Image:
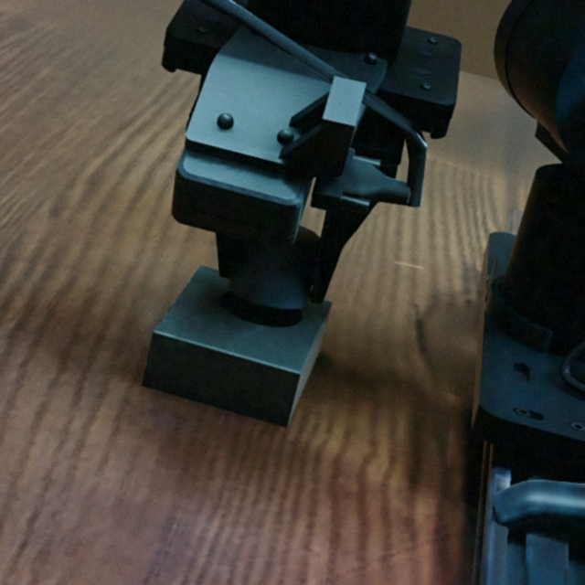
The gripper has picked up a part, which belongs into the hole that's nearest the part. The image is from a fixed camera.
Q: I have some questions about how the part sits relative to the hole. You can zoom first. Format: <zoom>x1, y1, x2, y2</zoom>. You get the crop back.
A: <zoom>200, 220, 340, 360</zoom>
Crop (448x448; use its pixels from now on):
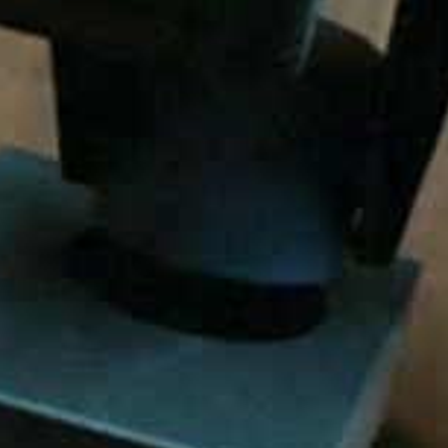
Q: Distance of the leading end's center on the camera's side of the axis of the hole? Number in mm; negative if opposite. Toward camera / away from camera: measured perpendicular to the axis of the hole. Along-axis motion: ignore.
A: -1.9
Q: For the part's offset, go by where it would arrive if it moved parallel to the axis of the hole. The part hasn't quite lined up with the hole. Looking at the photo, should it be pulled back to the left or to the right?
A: It should be pulled back to the left.
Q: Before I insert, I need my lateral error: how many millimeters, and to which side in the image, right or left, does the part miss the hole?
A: 1.0 mm, right
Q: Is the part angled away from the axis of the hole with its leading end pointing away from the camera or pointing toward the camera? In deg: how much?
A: Toward, 5.3°
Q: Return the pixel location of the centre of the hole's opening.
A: [196, 281]
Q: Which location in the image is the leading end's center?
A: [216, 235]
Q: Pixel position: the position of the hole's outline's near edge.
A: [184, 333]
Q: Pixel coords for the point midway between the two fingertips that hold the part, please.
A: [225, 196]
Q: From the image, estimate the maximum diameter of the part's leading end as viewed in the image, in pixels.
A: 264 px
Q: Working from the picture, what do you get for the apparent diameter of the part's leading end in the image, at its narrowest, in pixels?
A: 77 px
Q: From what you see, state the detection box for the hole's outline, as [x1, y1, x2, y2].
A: [64, 222, 328, 342]
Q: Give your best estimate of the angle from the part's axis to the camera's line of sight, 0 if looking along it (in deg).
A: 73.1°
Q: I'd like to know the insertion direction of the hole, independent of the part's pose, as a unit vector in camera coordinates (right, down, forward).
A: [-0.22, 0.90, 0.37]
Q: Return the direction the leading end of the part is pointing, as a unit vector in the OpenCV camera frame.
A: [-0.22, 0.93, 0.29]
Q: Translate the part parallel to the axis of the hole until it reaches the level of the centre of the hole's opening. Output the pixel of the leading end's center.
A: [205, 277]
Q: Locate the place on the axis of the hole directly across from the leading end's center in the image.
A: [206, 239]
